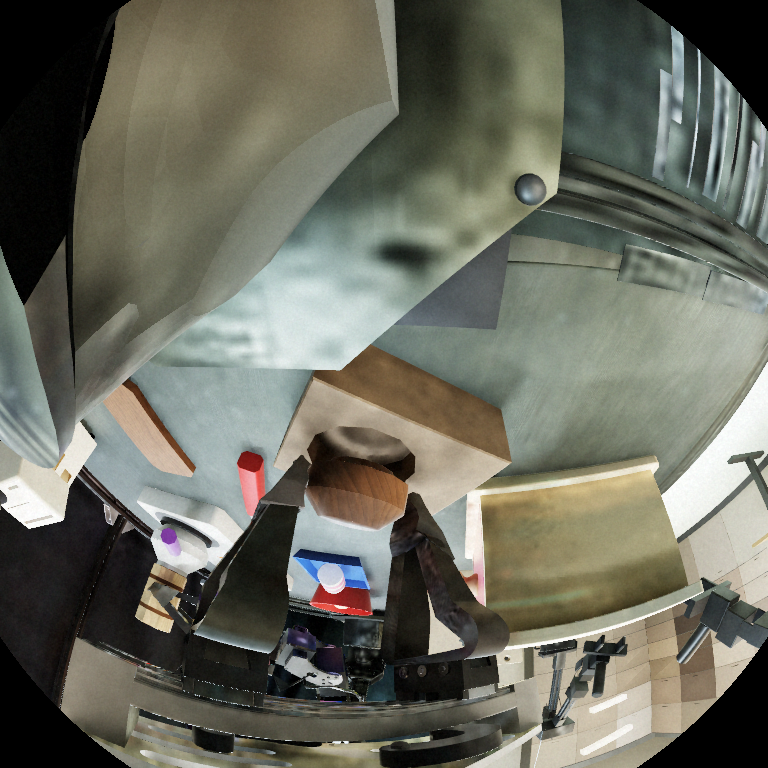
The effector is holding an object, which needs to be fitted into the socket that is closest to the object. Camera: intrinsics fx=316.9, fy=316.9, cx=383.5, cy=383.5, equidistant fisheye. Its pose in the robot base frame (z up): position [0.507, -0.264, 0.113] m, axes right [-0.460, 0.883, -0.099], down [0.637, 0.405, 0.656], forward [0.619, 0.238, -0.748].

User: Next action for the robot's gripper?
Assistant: Swing the object's rear end 4° to the right and 15° toward the viewer, pivoting on its leading end. Then slide it straight in.
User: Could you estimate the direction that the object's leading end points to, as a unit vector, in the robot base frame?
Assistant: [-0.27, -0.02, -0.96]
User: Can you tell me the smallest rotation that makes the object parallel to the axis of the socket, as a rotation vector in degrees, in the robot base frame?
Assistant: [1, -16, 0]
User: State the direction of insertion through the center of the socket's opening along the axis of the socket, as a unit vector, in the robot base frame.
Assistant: [0.00, 0.00, -1.00]
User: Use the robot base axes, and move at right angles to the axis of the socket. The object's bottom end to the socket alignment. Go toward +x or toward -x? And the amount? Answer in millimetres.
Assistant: +x, 1 mm
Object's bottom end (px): (361, 469)
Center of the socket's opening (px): (361, 462)
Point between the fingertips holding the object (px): (355, 481)
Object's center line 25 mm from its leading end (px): (348, 523)
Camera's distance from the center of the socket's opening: 14.3 cm
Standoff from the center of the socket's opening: 4 mm
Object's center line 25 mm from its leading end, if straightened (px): (352, 520)
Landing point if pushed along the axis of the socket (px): (362, 462)
